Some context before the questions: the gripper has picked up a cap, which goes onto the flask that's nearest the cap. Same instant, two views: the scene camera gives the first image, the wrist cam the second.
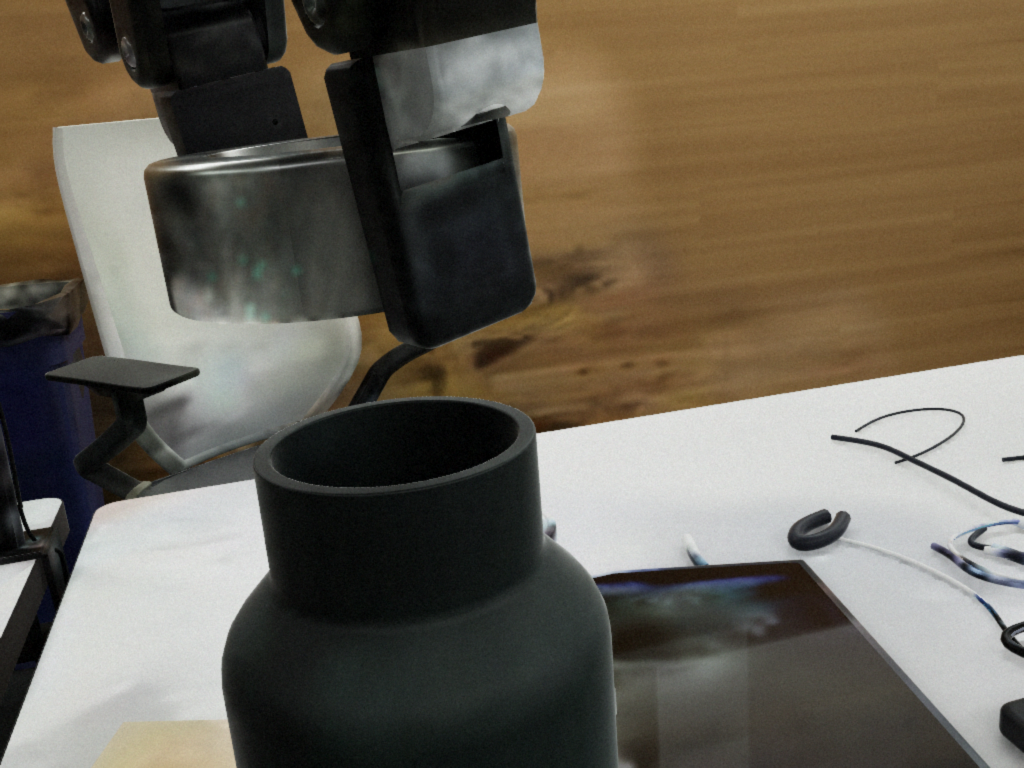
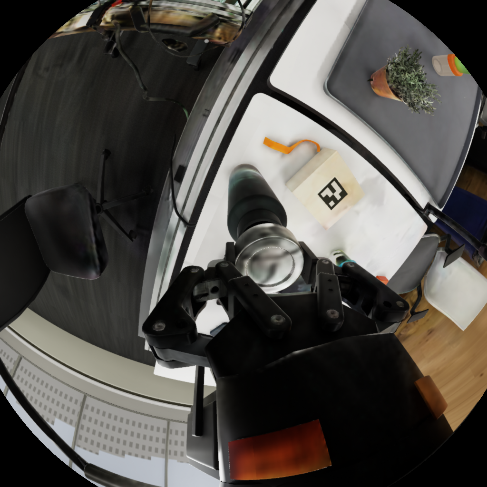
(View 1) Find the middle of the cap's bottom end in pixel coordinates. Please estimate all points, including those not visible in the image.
(353, 280)
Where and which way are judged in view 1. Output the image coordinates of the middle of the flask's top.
(395, 438)
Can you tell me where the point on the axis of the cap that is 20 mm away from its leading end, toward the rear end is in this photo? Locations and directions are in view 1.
(334, 153)
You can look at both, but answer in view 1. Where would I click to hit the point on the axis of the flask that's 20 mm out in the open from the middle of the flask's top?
(382, 325)
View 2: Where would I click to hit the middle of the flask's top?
(262, 240)
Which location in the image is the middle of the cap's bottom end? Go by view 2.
(266, 253)
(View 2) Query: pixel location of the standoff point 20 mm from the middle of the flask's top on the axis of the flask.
(265, 252)
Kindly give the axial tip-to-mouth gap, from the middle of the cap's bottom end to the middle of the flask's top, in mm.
29 mm
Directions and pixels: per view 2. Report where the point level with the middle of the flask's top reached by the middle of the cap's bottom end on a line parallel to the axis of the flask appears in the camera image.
(261, 236)
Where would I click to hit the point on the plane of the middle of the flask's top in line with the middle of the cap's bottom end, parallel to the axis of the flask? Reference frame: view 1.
(374, 447)
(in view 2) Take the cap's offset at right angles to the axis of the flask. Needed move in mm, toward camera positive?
-5 mm
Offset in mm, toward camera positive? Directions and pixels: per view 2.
5 mm
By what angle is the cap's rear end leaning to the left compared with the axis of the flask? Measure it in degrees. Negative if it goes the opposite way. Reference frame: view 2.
-1
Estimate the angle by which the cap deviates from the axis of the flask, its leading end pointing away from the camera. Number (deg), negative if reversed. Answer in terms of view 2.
+1
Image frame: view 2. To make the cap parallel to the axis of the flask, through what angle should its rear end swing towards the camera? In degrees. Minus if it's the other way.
-1
